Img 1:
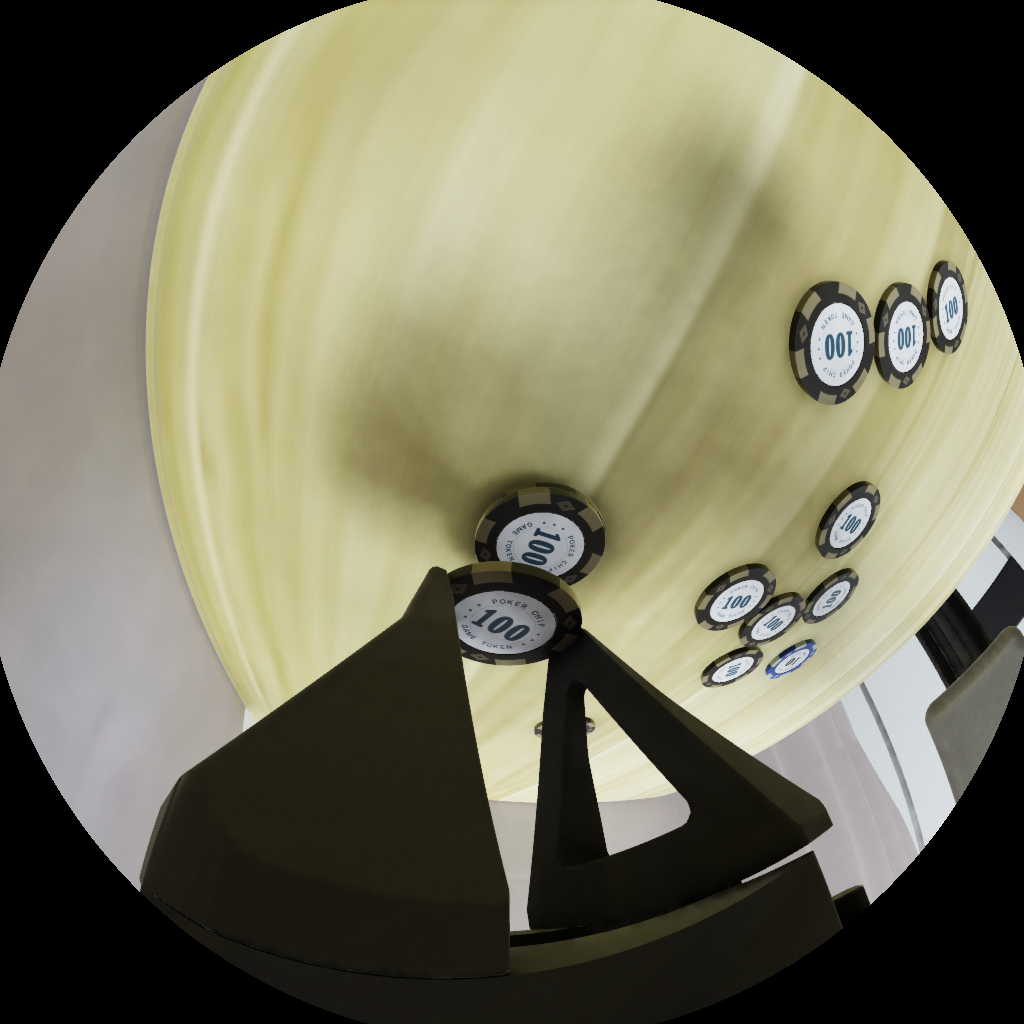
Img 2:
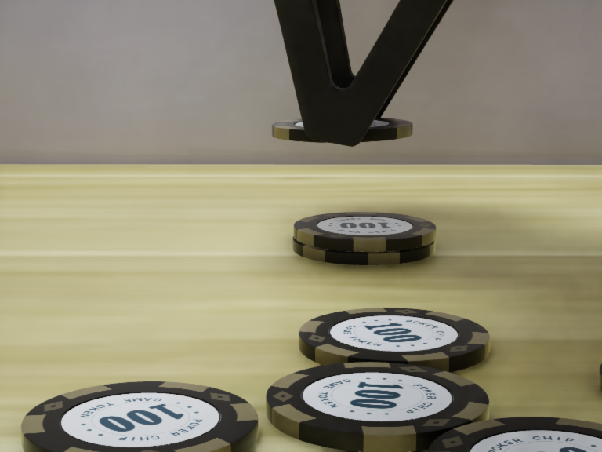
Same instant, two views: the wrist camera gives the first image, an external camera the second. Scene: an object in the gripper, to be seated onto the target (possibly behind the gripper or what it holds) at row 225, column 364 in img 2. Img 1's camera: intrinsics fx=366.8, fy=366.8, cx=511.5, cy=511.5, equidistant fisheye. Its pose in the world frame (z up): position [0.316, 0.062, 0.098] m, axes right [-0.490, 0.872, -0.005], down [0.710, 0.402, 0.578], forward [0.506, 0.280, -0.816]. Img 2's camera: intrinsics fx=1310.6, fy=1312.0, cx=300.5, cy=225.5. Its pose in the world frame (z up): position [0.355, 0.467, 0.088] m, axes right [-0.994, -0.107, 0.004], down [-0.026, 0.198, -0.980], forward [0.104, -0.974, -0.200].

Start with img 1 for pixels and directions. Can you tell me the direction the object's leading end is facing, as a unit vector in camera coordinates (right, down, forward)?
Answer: [0.04, -0.58, 0.81]

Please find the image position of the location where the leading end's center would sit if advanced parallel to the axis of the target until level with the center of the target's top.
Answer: (505, 554)

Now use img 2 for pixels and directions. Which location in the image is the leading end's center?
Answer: (342, 134)

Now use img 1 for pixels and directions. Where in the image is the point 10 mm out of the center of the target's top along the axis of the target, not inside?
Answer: (542, 571)

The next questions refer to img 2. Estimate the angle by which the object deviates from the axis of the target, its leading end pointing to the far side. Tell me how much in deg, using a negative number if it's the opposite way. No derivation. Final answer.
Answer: -1.5

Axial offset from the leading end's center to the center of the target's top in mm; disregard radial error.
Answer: 24.3 mm

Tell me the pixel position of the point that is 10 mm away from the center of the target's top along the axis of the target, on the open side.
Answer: (365, 190)

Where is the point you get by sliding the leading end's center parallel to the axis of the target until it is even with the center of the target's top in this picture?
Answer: (341, 218)

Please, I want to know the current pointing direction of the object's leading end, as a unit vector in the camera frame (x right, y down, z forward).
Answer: [0.01, 0.98, 0.17]

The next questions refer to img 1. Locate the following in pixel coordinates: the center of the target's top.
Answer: (540, 548)

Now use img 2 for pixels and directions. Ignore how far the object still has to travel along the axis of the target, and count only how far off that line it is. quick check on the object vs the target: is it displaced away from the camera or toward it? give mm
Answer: away from the camera, 8.8 mm

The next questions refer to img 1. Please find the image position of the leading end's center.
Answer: (503, 616)
